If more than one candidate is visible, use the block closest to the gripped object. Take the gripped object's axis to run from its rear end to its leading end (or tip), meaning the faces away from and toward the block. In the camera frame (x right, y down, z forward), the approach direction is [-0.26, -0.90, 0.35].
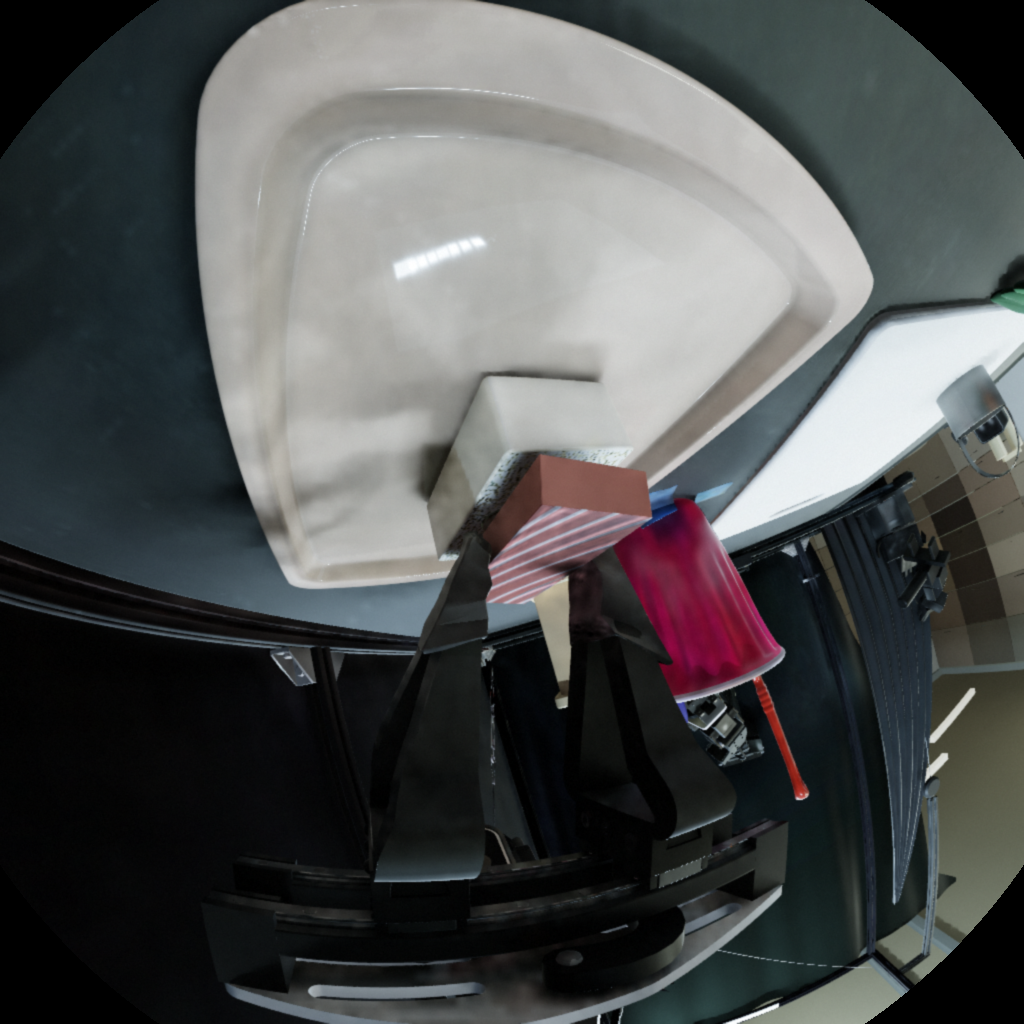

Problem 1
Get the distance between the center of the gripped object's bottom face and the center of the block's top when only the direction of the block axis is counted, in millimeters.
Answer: 7.9 mm
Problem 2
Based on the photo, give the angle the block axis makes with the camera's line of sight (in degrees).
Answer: 71°
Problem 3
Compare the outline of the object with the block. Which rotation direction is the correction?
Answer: Clockwise
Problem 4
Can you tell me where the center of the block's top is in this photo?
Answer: (521, 517)
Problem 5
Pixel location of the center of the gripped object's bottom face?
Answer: (528, 533)
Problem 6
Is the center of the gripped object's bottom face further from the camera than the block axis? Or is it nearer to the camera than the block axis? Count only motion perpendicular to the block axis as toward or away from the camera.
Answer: nearer
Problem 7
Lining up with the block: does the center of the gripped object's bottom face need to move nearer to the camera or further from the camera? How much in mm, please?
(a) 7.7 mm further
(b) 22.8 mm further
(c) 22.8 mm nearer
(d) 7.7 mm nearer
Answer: a
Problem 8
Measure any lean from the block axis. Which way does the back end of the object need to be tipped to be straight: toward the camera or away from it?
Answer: The back end needs to be tipped away from the camera.
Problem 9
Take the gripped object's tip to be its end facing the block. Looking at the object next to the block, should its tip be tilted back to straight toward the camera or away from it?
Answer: Its tip should be tilted back toward the camera.
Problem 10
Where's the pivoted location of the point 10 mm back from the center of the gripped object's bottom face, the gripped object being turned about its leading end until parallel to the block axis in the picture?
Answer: (539, 568)
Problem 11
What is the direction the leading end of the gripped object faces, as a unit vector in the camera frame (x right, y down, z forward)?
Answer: [-0.03, -0.91, 0.42]
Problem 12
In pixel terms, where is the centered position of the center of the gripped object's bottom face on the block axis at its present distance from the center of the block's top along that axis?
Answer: (528, 542)
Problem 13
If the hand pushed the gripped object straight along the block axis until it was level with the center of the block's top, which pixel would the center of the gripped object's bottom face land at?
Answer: (520, 507)
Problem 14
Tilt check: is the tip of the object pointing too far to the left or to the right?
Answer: right
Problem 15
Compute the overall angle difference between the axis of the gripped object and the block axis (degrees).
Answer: 14°
